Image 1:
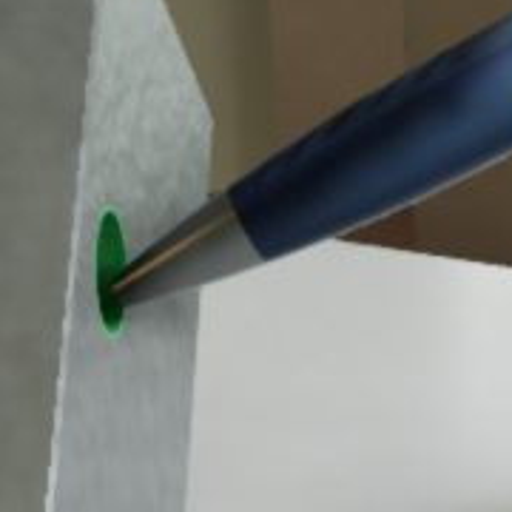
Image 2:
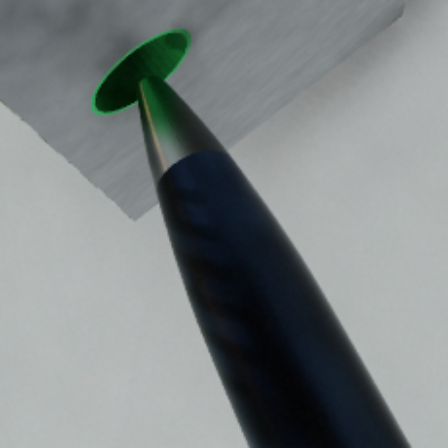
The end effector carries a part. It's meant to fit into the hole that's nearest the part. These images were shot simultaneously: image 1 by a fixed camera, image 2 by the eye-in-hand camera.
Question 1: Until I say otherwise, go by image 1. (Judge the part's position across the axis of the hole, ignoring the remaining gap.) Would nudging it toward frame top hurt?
No
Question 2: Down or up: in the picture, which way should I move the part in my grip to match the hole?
up
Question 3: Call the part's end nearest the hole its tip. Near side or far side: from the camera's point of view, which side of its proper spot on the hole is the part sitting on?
Near side
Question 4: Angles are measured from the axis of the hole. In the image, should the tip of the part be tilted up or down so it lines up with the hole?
up
